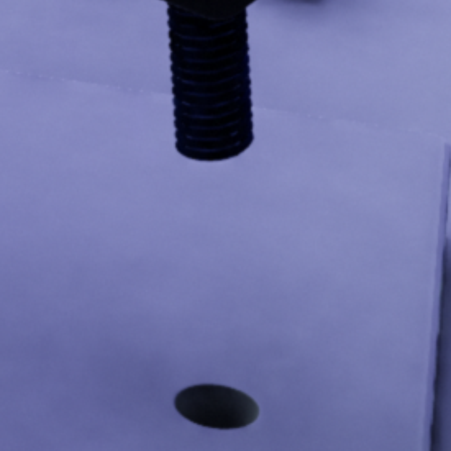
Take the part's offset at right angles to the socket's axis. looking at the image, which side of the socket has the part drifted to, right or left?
left

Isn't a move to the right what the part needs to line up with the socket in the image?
Yes

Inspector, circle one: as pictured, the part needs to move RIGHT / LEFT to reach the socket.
Right

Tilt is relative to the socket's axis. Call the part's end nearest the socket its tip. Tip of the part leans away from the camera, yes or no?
Yes

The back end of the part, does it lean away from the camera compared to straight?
No

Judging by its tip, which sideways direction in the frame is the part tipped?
Right

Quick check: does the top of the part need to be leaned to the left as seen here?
No.
